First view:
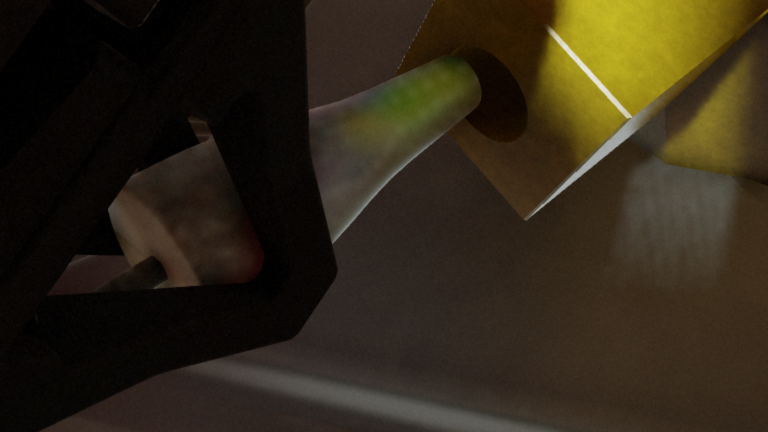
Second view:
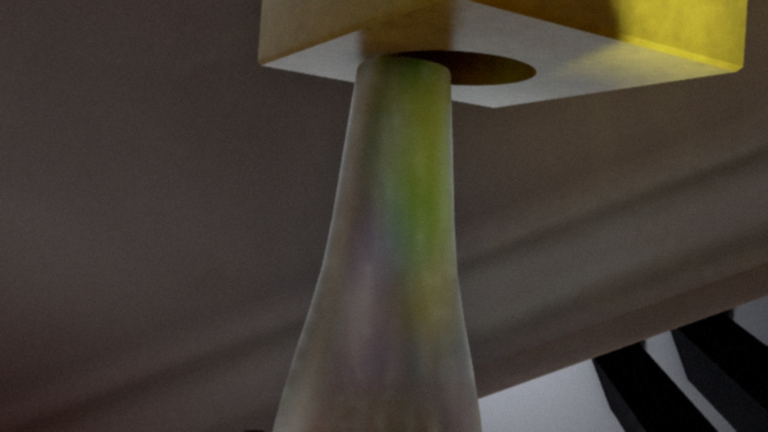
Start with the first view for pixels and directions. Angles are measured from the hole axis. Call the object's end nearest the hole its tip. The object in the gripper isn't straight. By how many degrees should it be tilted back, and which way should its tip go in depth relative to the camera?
2.3°, tip toward the camera
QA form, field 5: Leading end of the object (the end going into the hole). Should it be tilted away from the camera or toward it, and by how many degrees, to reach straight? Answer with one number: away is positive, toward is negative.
-2.3°
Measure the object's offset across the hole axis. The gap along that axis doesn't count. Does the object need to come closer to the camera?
Yes.
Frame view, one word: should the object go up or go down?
down
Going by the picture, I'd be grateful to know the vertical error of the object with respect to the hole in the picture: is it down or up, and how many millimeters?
Up, 4.9 mm
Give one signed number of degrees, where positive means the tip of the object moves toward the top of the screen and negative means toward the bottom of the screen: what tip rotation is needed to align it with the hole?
2.1
